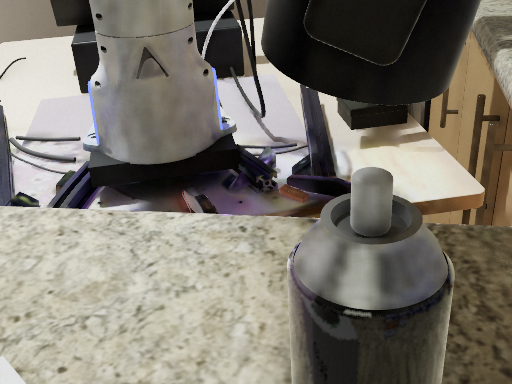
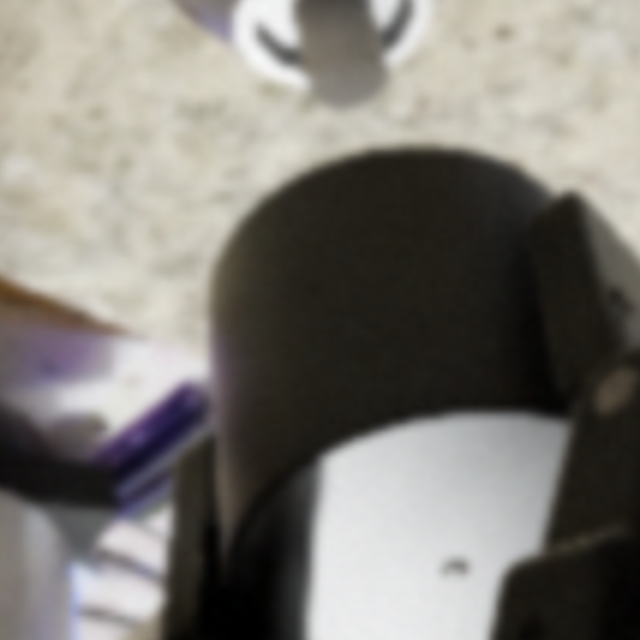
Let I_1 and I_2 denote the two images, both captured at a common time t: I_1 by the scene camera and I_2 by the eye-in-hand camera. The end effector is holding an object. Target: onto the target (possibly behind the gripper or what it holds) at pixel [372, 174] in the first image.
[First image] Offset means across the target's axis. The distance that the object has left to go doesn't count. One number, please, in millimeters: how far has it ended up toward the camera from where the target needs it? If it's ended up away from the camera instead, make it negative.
-4.1 mm
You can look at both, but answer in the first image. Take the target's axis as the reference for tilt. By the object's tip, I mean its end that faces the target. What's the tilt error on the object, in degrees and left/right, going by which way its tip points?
12° left
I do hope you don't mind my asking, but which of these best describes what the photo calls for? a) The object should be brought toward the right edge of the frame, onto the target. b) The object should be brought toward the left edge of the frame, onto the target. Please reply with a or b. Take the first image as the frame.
a
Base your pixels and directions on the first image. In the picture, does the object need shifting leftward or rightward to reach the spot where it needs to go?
It needs shifting rightward.
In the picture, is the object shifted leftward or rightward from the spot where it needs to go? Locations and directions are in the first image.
It's shifted leftward.
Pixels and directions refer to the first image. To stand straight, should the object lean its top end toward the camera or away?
away
